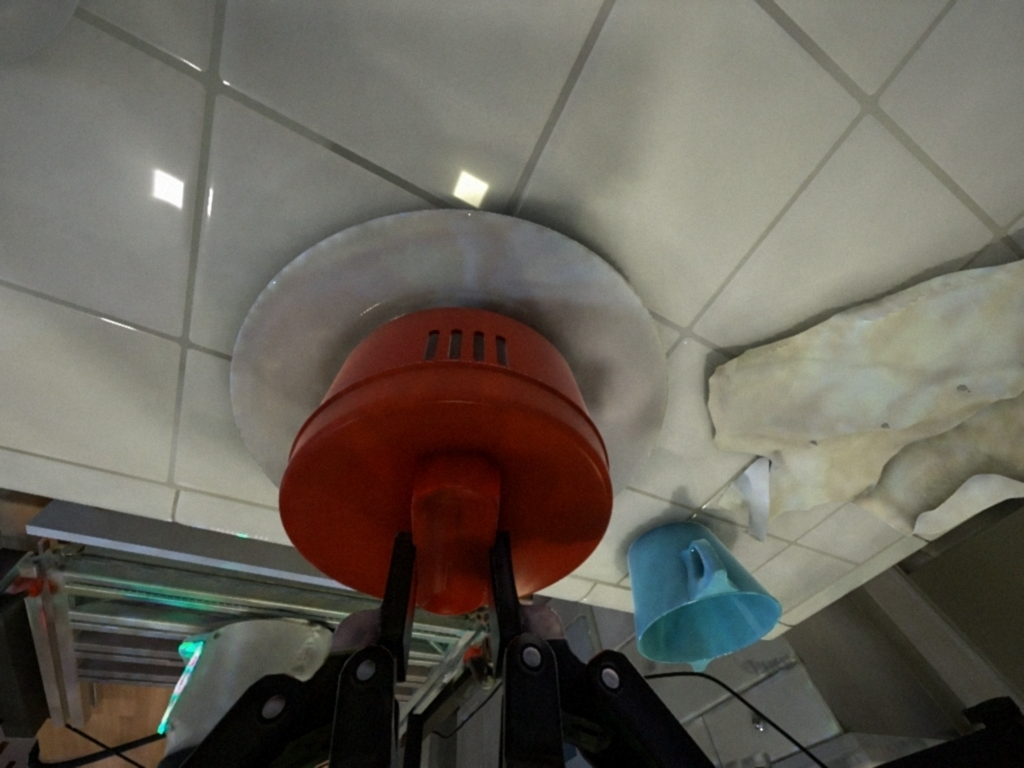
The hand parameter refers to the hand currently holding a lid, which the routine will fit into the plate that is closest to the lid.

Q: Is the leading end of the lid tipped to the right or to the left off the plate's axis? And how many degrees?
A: Right, 1 degree

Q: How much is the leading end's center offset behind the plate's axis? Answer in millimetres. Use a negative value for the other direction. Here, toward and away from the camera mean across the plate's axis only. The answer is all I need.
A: -10

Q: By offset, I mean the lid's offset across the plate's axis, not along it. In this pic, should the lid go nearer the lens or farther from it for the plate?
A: Farther

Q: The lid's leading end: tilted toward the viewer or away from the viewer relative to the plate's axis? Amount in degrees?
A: Toward, 1 degree

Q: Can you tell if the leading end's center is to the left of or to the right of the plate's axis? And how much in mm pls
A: Right, 2 mm

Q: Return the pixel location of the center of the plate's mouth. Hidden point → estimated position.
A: (458, 432)

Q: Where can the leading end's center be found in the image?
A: (462, 420)

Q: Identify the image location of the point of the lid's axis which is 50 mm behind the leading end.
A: (457, 502)

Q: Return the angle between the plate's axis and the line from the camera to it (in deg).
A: 40 degrees

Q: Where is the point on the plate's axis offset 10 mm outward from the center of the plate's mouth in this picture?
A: (457, 445)

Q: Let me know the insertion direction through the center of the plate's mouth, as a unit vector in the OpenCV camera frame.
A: [-0.09, -0.55, 0.83]

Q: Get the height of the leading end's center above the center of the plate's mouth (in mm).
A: 2 mm

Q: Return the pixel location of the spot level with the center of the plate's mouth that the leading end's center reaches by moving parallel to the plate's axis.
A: (462, 417)

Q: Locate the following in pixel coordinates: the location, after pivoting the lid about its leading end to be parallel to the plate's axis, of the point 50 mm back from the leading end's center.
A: (460, 501)

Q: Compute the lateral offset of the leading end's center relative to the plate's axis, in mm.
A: 10 mm
